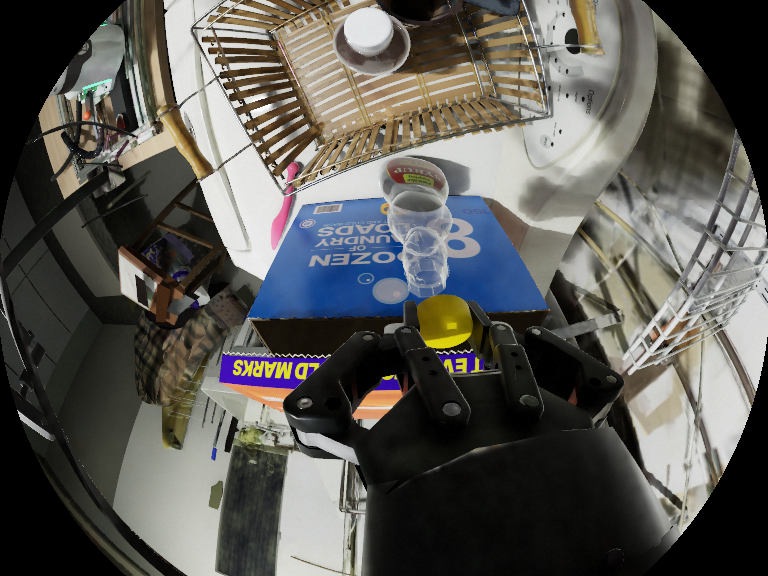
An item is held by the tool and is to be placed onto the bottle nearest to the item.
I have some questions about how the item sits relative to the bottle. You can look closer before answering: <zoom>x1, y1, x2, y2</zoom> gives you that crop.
<zoom>350, 230, 480, 360</zoom>
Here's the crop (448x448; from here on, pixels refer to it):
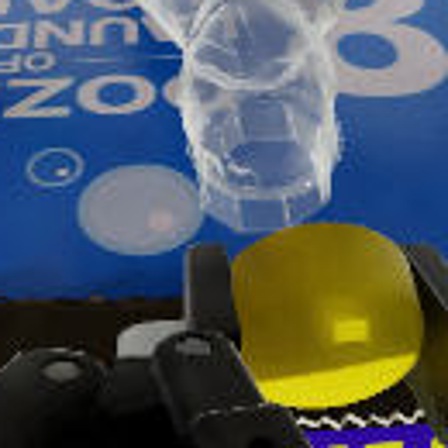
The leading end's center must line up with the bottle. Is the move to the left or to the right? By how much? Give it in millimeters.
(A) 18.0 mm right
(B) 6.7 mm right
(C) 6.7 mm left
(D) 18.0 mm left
C
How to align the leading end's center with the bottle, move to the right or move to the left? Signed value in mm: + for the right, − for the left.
-6.7
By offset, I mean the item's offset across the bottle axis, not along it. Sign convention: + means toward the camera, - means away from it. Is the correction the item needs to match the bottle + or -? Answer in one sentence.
The correction is -.
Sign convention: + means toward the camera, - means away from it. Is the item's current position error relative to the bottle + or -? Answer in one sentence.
The error is +.
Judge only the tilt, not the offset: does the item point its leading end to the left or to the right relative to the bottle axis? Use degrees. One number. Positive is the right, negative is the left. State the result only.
-1
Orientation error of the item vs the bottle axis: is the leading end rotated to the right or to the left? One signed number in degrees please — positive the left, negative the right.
1
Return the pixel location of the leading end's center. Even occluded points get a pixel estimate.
[315, 288]
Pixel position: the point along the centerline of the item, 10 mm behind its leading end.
[323, 331]
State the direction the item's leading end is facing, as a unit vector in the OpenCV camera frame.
[0.01, -0.68, 0.73]
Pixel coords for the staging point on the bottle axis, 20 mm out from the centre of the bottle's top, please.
[275, 255]
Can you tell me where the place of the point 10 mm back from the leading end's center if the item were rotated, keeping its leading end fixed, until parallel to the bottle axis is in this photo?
[322, 332]
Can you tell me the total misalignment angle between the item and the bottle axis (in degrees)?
1
